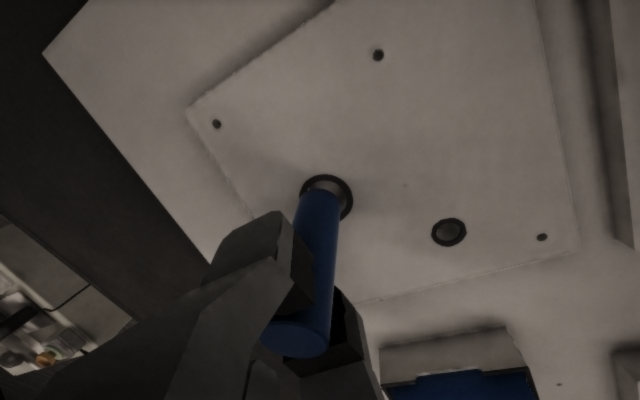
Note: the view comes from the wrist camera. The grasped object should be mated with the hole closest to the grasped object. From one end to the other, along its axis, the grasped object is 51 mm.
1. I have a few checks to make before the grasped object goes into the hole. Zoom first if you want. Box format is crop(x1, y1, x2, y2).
crop(200, 120, 440, 360)
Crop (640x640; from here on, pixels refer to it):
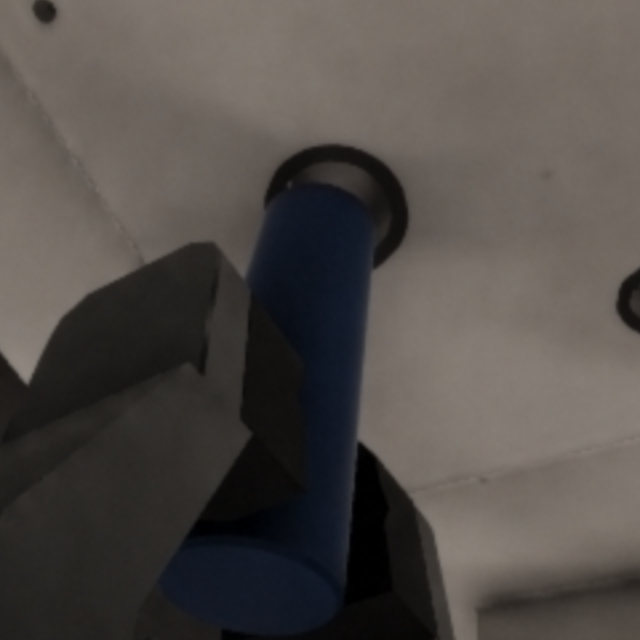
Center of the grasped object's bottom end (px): (319, 227)
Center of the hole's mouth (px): (335, 213)
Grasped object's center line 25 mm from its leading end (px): (293, 359)
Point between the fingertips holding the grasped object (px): (266, 405)
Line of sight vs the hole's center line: 27°
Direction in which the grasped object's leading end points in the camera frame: [0.12, -0.58, 0.81]
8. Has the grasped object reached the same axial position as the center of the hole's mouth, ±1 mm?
No
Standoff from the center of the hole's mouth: 5 mm
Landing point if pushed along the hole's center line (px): (325, 211)
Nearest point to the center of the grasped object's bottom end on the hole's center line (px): (329, 229)
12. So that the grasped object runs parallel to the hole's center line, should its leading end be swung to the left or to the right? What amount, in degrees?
6° right
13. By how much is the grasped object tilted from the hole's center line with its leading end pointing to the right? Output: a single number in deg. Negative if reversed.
-6
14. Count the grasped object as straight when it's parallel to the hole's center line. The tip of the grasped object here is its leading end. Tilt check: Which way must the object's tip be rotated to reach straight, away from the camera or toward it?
The tip must be rotated 9° away from the camera.
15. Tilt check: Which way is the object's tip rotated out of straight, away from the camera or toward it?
The tip is rotated 9° toward the camera.
